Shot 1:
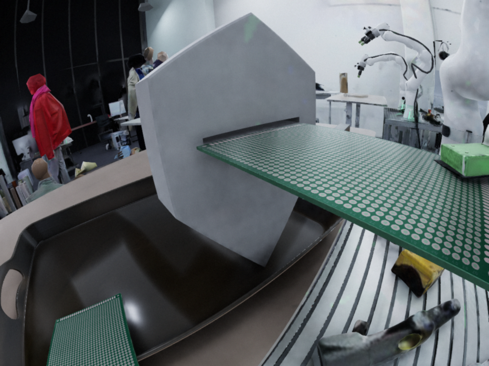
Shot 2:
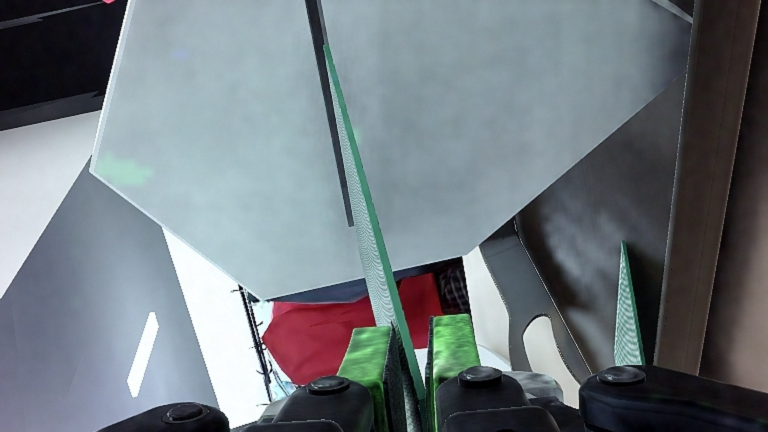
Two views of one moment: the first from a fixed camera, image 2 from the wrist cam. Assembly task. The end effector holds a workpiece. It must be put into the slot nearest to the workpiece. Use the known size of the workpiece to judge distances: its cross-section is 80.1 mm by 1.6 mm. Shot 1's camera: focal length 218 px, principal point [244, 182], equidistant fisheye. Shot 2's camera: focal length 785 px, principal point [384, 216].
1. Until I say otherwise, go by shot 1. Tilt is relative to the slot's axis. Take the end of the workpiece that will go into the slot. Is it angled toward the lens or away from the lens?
Away from the lens
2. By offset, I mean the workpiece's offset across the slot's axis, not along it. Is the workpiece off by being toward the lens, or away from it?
Toward the lens, 8 mm.
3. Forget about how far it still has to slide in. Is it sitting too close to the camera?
Yes
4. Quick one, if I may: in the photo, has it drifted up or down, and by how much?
Down, 3 mm
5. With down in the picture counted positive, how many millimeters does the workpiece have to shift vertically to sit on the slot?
-3 mm
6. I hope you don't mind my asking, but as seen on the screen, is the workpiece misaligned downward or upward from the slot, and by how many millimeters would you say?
Downward, 3 mm
